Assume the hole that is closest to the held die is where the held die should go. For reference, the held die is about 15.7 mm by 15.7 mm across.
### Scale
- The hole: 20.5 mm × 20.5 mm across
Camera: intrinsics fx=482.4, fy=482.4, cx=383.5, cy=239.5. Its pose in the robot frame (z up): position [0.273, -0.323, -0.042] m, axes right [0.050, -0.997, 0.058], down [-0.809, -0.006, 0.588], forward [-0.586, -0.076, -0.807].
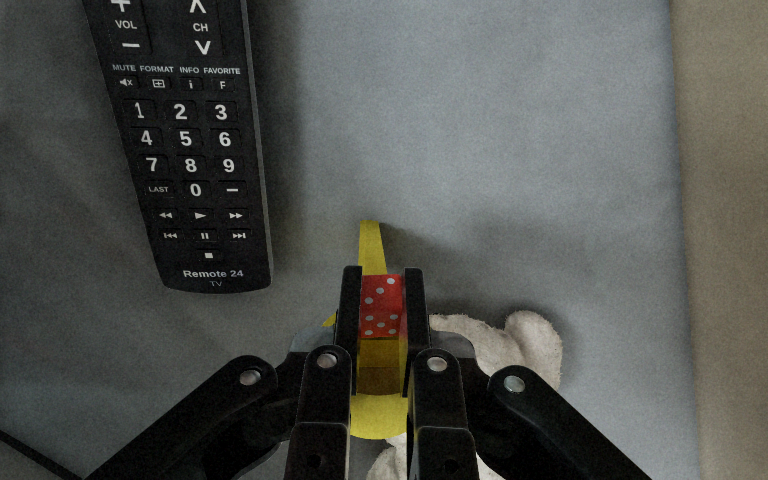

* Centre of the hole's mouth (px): [377, 343]
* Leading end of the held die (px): [378, 319]
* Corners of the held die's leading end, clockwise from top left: [354, 303], [397, 301], [403, 337], [356, 340]
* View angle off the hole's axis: 42°
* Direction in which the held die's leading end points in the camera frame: [-0.05, 0.72, 0.69]

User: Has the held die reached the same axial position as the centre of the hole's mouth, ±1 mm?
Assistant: No
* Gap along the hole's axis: 9.4 mm
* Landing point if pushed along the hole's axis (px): [377, 338]

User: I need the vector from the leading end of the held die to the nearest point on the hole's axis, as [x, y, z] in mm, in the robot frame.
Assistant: [0.0, 0.0, 2.4]

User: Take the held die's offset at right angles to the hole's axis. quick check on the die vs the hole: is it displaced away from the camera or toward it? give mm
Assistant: away from the camera, 2.3 mm

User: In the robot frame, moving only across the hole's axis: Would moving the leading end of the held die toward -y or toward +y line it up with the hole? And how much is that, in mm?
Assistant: 0.0 mm

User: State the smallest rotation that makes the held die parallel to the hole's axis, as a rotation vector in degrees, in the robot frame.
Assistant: [0, 8, 0]

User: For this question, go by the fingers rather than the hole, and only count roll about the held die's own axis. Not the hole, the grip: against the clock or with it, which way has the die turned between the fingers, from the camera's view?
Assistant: against

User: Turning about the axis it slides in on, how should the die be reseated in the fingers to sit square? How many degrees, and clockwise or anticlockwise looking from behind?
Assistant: 6 degrees clockwise

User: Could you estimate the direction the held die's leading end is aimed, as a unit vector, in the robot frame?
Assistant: [-0.99, -0.01, -0.14]

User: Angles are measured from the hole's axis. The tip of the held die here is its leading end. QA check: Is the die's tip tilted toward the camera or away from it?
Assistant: The tip is tilted 8° away from the camera.

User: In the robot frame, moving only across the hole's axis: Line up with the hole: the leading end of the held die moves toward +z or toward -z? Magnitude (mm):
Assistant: +z, 2.4 mm

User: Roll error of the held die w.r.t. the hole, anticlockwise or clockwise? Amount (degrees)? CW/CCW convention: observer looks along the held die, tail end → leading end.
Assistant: Anticlockwise, 2°
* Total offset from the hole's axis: 2.4 mm
